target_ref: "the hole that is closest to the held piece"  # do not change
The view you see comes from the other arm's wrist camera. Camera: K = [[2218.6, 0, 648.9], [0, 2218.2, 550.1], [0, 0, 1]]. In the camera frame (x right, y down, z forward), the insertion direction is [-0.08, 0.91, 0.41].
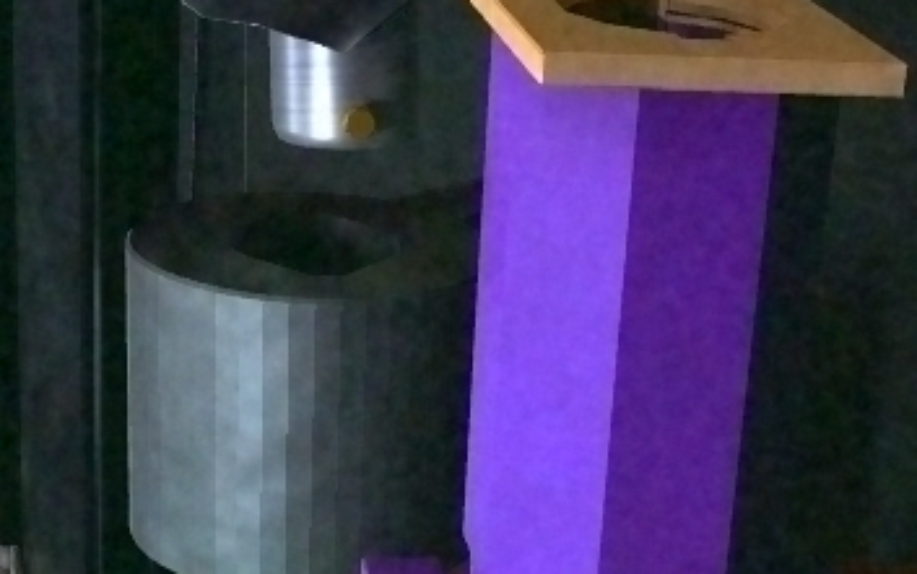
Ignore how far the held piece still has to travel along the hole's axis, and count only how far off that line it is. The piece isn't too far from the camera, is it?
Yes, it is.

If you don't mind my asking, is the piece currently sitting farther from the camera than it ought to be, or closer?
farther

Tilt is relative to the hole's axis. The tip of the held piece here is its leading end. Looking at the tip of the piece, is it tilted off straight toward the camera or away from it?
Toward

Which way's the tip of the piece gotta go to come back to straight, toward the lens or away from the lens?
Away

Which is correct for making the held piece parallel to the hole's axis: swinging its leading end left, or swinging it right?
Left

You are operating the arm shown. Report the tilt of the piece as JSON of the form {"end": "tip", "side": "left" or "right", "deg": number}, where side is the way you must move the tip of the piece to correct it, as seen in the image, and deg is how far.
{"end": "tip", "side": "left", "deg": 3}

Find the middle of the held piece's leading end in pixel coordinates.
[346, 137]

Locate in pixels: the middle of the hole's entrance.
[313, 241]

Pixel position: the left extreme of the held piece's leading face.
[274, 137]

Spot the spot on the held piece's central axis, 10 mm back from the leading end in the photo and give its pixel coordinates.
[345, 61]

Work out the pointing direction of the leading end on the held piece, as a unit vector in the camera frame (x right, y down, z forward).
[-0.03, 0.93, 0.36]

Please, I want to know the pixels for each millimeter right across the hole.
8.0

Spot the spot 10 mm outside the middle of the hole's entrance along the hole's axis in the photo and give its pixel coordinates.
[315, 164]

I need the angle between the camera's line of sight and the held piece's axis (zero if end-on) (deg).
80 degrees

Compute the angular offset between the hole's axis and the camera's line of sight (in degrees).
73 degrees

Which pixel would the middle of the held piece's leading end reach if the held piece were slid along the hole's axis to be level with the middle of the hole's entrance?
[345, 203]

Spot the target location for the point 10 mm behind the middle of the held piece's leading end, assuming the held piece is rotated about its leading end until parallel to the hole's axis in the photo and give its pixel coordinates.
[349, 62]
